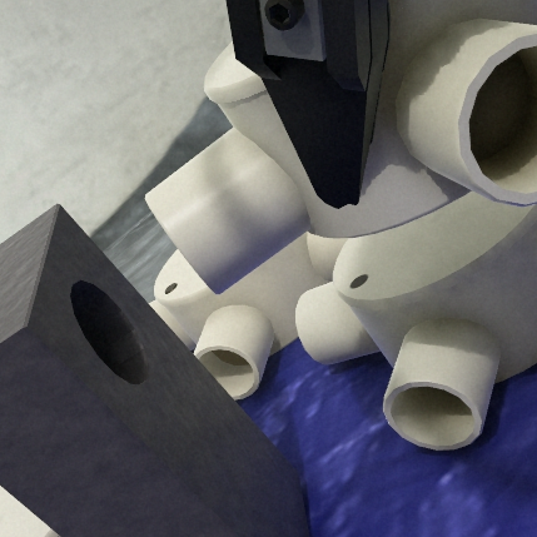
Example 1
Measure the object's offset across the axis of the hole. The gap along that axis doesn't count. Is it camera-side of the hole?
Yes.
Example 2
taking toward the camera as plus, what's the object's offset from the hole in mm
+1.5 mm
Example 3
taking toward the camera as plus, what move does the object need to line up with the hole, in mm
-1.5 mm
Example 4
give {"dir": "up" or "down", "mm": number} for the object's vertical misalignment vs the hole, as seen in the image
{"dir": "up", "mm": 6.7}
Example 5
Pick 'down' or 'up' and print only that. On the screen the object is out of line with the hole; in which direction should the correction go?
down
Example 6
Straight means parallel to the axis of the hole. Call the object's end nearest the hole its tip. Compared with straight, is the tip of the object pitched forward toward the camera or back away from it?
The tip is pitched forward toward the camera.
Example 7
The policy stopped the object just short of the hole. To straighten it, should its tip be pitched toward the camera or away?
Its tip should be pitched away from the camera.
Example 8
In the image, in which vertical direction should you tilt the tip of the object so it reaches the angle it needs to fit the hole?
Up
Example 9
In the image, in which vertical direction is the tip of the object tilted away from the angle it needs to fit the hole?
Down
